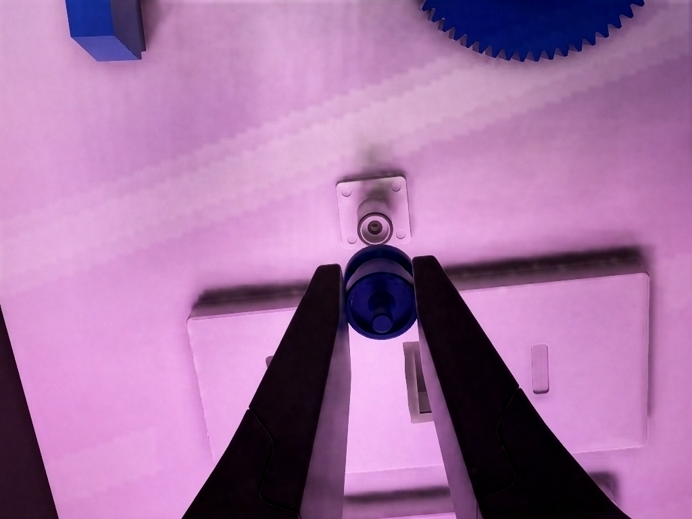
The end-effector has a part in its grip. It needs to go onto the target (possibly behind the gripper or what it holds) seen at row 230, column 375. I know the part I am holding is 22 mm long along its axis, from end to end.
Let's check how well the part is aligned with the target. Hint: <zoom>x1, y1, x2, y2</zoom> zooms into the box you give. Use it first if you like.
<zoom>270, 160, 460, 350</zoom>
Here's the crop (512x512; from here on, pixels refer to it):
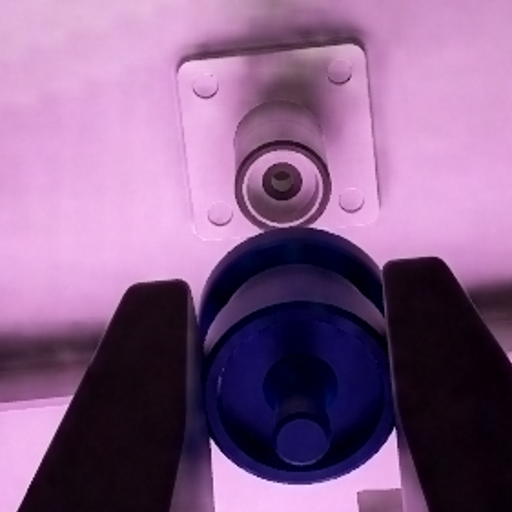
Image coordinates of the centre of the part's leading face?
(296, 316)
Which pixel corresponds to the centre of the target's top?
(282, 189)
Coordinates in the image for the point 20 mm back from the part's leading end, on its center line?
(302, 427)
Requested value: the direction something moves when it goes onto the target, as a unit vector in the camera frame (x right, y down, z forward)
[0.01, -0.32, 0.95]
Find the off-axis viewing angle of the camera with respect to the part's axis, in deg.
21 degrees
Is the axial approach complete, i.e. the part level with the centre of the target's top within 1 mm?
No
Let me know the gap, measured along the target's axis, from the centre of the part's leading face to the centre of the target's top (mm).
26.6 mm
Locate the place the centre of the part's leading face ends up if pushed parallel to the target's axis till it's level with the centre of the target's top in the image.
(287, 212)
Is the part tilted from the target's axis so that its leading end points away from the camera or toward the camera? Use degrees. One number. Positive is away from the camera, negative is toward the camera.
-1
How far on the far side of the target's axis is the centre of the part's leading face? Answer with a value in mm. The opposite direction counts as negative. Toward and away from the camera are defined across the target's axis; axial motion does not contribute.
2.1
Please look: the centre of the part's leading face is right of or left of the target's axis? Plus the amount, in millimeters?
Right, 0.2 mm
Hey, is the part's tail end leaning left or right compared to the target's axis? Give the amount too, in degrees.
Left, 1 degree
